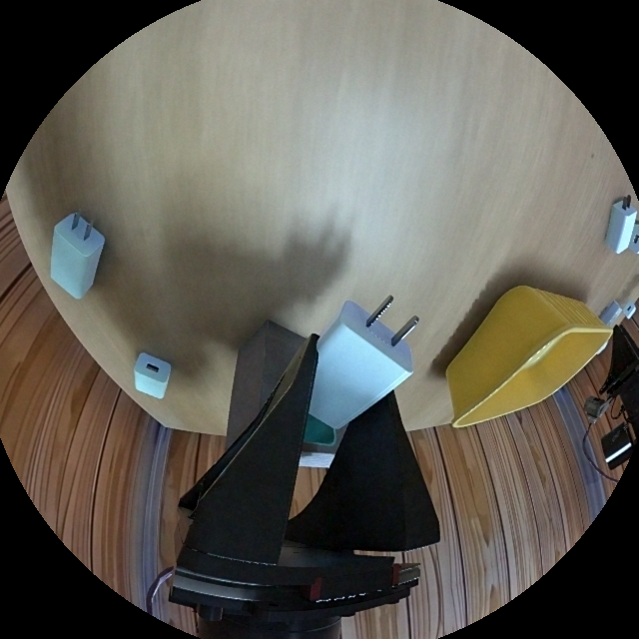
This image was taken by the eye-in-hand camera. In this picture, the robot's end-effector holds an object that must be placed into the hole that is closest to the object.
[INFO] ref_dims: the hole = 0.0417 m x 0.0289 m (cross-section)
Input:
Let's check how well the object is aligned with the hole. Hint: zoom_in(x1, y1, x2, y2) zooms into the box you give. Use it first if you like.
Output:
zoom_in(140, 200, 510, 570)
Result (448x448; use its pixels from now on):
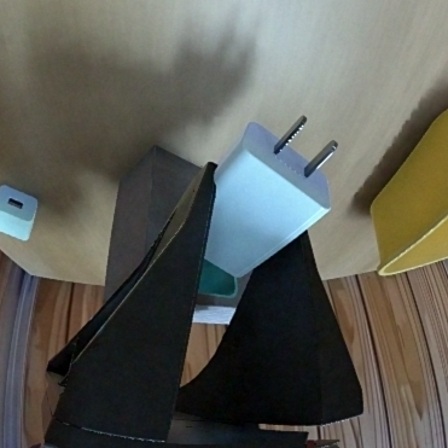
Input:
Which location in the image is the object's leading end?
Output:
(212,239)
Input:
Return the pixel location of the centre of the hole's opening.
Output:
(203,265)
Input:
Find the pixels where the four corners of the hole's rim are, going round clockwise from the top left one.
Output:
(169,228), (231,247), (236,296), (167,285)
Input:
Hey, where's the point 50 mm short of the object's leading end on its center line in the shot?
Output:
(295,158)
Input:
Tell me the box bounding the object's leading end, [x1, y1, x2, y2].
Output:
[165, 198, 251, 281]
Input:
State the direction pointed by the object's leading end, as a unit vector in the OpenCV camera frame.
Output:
[-0.53, 0.69, 0.50]
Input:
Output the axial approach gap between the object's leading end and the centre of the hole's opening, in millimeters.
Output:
25 mm
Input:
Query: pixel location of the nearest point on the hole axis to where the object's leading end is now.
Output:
(239,248)
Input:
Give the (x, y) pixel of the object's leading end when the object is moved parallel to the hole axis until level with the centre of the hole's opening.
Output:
(177,257)
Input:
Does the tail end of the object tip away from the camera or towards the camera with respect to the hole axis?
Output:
Towards
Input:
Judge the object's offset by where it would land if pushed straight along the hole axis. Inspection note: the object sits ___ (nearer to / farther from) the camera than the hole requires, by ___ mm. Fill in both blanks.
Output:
Nearer to, 13 mm
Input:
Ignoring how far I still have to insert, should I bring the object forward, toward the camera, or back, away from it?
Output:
I should bring it back.
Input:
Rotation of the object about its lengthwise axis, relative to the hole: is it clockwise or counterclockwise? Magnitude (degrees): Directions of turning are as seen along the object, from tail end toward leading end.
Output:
Clockwise, 27°
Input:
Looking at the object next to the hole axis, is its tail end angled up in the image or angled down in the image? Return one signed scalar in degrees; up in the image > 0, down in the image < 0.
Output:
+10
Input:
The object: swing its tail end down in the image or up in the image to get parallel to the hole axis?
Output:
Down
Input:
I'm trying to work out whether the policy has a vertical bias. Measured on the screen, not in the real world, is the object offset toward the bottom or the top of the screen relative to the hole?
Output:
Top
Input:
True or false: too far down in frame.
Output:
False
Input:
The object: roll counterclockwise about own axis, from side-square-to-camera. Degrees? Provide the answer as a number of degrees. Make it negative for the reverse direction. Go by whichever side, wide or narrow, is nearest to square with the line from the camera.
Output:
+19
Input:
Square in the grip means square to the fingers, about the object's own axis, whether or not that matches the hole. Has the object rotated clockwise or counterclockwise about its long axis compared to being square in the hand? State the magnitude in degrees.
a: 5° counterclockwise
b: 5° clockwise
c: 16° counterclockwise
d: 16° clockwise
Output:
d
